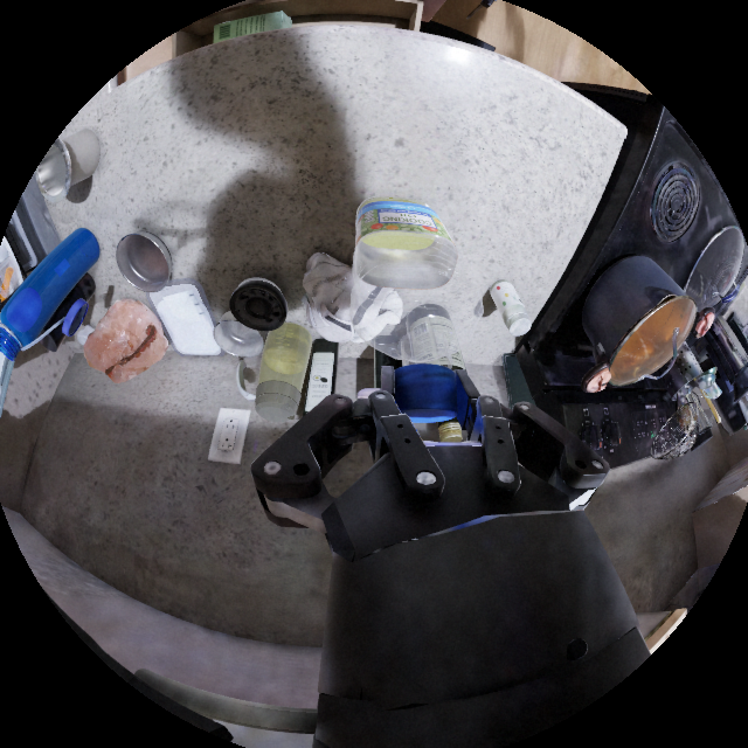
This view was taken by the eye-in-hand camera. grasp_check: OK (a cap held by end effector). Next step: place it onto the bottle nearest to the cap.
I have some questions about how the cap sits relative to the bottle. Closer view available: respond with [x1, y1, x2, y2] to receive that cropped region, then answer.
[350, 310, 490, 450]
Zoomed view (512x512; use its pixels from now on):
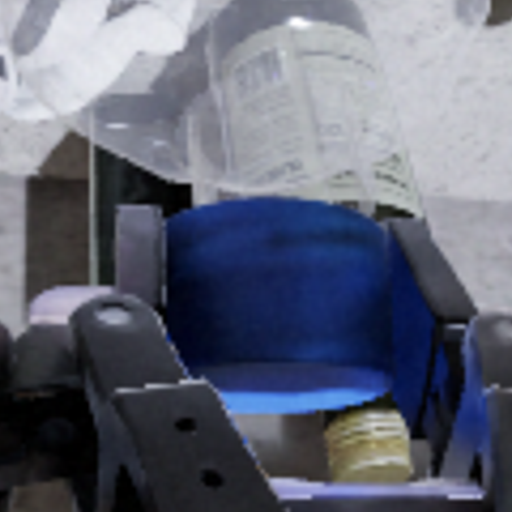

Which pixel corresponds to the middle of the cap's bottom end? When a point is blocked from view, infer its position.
(266, 241)

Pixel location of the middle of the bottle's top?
(287, 212)

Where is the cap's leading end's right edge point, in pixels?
(387, 236)

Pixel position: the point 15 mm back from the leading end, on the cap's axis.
(267, 325)

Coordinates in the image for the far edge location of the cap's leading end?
(277, 279)

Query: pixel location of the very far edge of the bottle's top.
(294, 263)

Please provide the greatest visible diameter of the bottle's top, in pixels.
182

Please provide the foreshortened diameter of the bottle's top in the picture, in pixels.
107

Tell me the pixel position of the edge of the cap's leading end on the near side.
(253, 193)

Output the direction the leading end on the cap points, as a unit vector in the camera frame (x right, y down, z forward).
[0.05, -0.93, 0.35]

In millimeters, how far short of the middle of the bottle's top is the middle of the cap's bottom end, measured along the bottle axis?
17.1 mm

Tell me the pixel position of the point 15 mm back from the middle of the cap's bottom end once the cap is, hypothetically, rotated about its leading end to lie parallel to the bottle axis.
(277, 316)

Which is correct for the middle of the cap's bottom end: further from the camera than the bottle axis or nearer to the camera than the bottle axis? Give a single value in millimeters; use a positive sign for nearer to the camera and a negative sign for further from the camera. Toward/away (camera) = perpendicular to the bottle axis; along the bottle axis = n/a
+16.3

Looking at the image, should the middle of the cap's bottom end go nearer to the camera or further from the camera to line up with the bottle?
Further

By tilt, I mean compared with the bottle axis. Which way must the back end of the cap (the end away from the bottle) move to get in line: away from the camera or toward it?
Toward it

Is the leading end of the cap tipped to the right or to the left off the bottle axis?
Right

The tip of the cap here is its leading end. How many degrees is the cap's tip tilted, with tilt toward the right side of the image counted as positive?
7.0°

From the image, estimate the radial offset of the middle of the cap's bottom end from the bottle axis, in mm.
16.9
